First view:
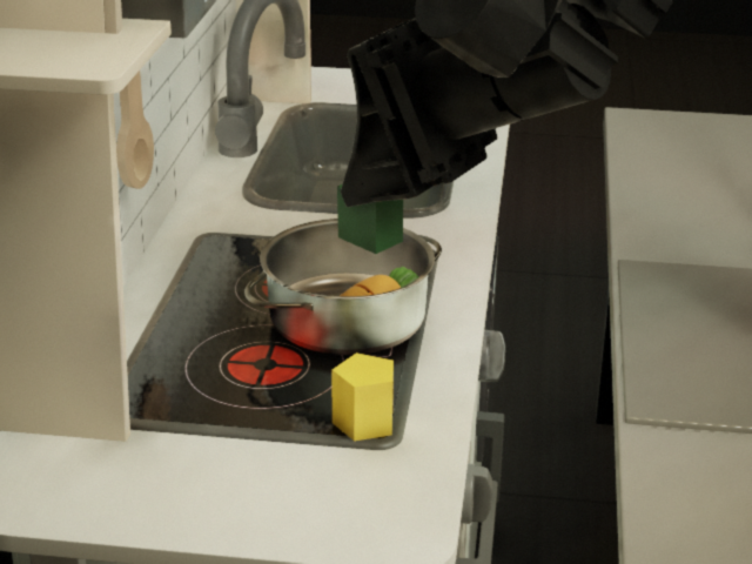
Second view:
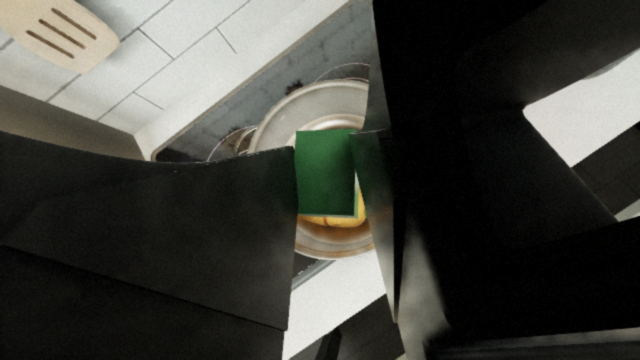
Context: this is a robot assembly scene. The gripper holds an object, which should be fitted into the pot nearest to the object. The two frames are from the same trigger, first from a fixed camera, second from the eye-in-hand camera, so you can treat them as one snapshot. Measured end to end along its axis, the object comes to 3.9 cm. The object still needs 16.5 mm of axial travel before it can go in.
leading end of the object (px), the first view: (370, 239)
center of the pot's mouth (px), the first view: (347, 255)
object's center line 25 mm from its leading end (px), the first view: (370, 206)
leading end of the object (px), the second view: (335, 185)
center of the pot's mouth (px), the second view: (330, 164)
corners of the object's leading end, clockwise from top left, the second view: (314, 155), (359, 154), (358, 218), (311, 216)
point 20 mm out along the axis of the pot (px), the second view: (325, 156)
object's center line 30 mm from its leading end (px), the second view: (326, 175)
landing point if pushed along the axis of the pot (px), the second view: (338, 189)
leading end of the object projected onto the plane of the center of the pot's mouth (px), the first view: (370, 260)
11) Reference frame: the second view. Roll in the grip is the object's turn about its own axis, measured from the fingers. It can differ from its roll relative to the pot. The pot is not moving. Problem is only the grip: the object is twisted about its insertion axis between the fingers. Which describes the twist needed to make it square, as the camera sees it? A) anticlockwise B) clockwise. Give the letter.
A
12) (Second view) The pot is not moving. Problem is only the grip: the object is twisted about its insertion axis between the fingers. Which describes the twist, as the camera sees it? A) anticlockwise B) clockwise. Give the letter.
B
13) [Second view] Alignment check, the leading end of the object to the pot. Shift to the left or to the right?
left
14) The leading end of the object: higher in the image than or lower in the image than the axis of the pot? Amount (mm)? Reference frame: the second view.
lower, 16.7 mm
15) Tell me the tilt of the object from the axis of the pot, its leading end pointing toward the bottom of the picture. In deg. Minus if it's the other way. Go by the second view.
+1
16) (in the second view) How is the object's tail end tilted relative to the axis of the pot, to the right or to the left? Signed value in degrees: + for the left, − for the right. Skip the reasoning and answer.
0
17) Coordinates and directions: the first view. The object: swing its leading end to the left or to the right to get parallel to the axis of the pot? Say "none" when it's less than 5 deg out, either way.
none
